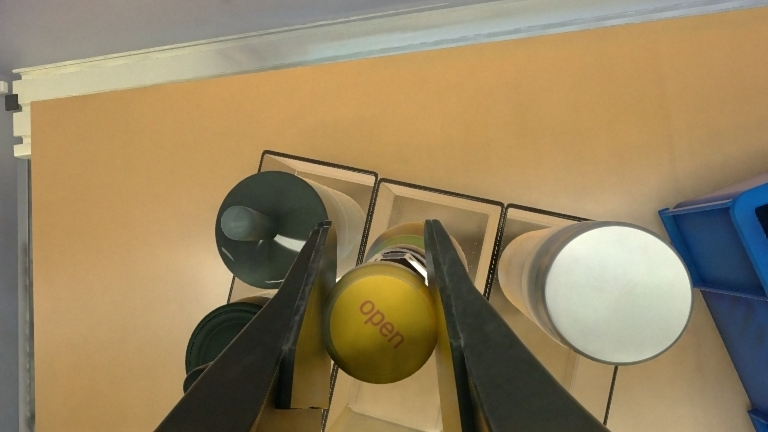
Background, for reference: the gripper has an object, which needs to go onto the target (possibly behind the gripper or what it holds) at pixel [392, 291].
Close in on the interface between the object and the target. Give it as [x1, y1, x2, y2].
[300, 210, 480, 390]
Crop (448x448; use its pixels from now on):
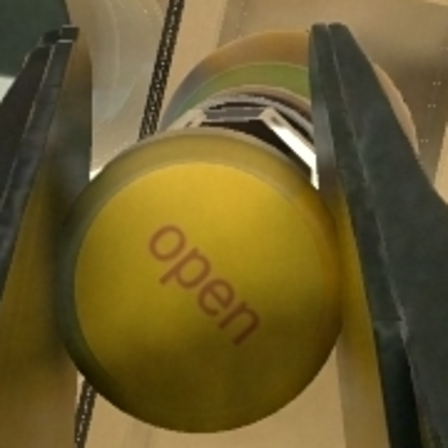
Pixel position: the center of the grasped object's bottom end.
(201, 263)
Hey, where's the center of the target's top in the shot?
(230, 203)
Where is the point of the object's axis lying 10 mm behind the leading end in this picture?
(199, 281)
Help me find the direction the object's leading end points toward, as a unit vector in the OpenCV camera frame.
[0.02, 0.02, 1.00]
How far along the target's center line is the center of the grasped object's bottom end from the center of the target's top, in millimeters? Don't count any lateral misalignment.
Can't tell exactly from nearly end-on: roughly 3 to 19 mm. A look from the side would help.
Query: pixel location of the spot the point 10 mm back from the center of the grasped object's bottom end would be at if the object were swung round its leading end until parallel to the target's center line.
(188, 276)
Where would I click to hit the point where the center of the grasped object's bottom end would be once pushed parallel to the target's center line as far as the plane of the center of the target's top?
(217, 246)
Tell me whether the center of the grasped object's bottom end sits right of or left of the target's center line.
Left
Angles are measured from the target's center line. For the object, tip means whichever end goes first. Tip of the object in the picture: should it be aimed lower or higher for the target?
lower
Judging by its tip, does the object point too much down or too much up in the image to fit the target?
up
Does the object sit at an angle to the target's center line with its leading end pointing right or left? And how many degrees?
Left, 7°
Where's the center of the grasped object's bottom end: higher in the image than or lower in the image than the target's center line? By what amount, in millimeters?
Lower, 5.6 mm
